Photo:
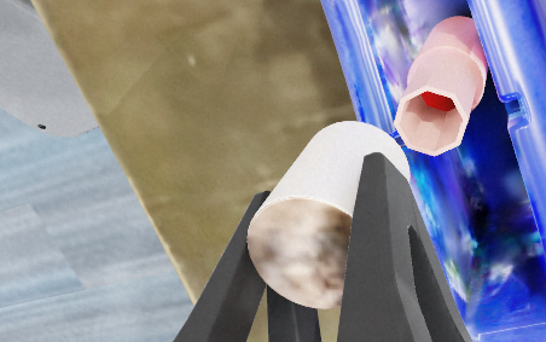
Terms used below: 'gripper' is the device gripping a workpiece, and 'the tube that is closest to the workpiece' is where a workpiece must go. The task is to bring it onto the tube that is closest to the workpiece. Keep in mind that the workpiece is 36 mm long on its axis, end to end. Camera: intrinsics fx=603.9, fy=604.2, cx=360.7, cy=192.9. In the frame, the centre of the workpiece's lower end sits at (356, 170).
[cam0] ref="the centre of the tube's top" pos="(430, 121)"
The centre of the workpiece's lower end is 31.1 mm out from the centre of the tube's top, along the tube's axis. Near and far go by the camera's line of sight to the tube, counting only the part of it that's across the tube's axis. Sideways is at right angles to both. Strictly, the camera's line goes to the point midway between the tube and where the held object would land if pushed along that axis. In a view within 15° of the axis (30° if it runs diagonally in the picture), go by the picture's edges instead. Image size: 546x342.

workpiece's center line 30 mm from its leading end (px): (319, 239)
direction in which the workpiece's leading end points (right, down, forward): [0.24, -0.48, 0.84]
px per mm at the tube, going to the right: 3.6
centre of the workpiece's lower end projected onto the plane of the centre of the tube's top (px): (383, 122)
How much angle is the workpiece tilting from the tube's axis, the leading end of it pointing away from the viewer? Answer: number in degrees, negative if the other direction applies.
-1
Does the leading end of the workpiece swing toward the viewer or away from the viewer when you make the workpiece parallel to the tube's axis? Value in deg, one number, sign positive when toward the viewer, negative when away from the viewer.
-1
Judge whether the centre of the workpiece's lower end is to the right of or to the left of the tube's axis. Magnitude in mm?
left, 11.6 mm
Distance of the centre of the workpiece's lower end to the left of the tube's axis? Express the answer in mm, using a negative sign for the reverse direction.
11.6
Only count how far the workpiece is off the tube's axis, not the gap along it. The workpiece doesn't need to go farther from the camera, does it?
No, it doesn't.
